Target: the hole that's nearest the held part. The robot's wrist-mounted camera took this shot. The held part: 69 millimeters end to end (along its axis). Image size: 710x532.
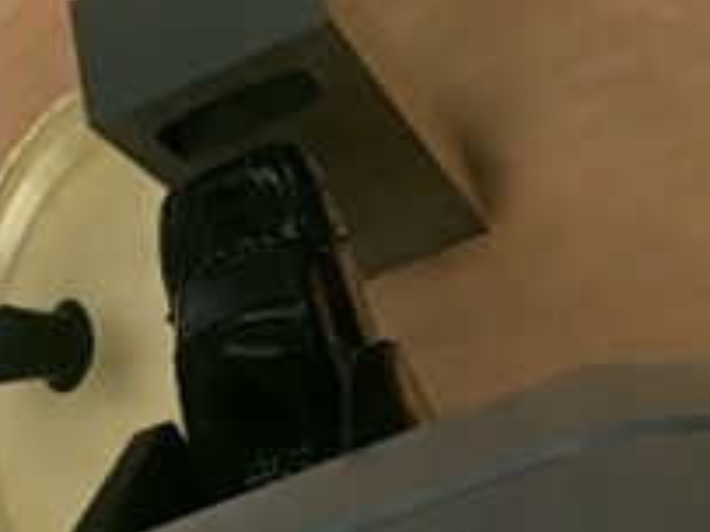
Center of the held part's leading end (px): [229, 164]
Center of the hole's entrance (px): [239, 113]
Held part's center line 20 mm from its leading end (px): [258, 276]
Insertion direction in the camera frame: [-0.24, -0.77, 0.60]
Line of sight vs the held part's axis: 61.3°
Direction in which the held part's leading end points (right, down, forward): [-0.25, -0.78, 0.58]
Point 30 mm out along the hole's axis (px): [279, 276]

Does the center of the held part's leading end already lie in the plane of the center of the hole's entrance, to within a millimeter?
No
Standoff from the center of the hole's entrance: 8.9 mm
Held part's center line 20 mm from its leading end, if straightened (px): [256, 275]
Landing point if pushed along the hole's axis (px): [219, 118]
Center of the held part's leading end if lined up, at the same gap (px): [250, 159]

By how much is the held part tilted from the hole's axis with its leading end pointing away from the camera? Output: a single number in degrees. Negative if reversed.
-1.2
